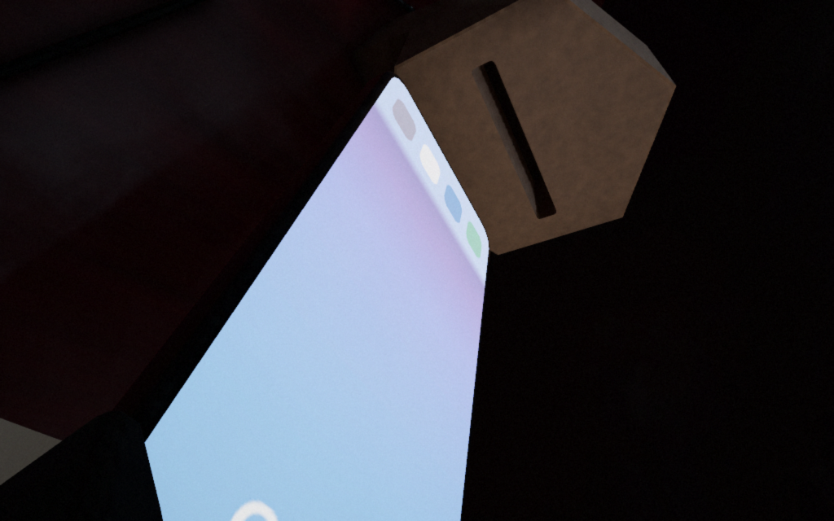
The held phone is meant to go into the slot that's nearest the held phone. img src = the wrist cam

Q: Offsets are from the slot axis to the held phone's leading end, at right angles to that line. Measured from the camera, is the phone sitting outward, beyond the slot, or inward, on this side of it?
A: Inward
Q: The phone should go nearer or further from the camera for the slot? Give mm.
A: Further, 10.6 mm.
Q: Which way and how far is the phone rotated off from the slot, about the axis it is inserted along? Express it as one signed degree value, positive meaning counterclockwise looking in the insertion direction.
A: +2°
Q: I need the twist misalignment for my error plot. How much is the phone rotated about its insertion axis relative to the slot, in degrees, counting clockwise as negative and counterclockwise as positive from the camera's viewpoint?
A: 2°
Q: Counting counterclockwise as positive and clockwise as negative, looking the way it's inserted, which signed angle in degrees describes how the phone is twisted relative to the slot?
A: 2°
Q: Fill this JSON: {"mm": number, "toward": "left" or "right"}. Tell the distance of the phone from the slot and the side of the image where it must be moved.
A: {"mm": 30.3, "toward": "right"}
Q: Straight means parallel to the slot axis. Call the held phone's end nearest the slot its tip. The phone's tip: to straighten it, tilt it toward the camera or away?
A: Toward, by 3°.
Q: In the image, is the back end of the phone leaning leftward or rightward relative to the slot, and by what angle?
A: Leftward, 3°
